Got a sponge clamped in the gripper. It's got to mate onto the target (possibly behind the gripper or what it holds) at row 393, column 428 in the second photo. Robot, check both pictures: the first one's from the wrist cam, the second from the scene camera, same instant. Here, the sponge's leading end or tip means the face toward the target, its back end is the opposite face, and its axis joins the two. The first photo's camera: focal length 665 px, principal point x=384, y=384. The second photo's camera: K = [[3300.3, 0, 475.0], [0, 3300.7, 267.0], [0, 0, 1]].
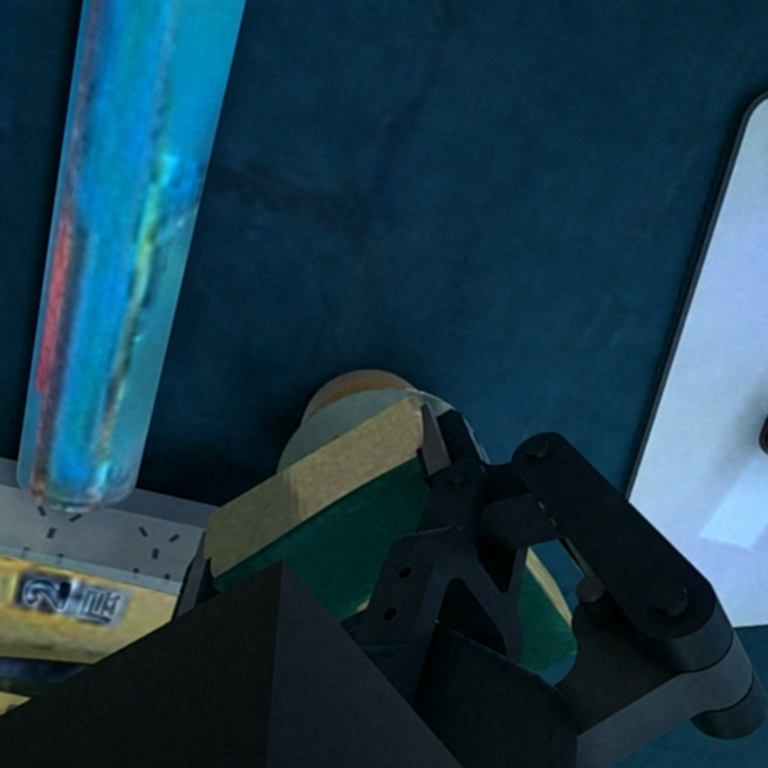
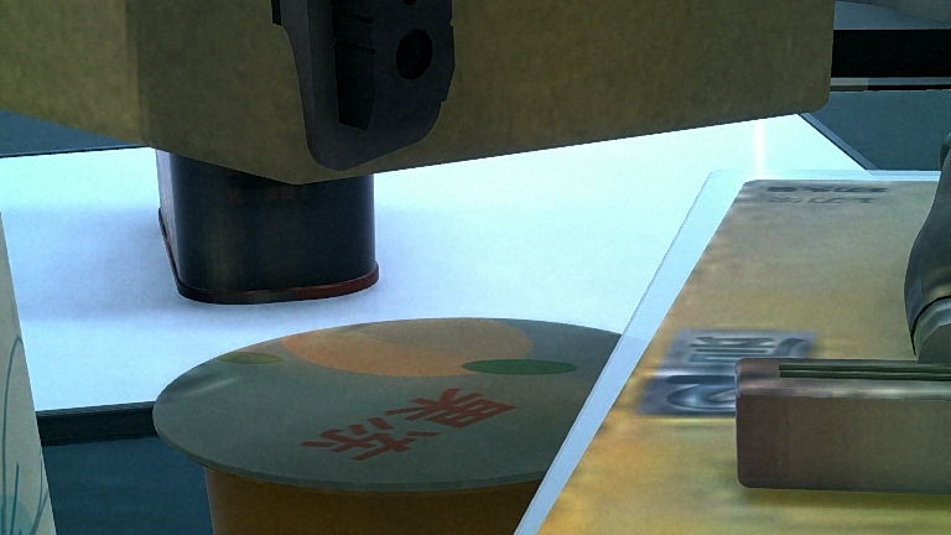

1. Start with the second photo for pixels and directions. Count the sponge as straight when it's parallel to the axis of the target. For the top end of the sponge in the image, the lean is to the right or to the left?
right

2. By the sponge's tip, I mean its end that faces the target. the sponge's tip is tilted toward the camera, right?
yes

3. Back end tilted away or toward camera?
away

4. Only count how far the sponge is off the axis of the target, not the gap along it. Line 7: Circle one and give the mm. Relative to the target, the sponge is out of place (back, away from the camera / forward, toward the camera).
Forward, toward the camera, 1.1 mm

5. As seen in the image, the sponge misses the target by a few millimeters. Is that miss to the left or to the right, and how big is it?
To the left, 2.0 mm

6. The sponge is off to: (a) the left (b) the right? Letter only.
a

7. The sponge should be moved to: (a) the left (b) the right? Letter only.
b
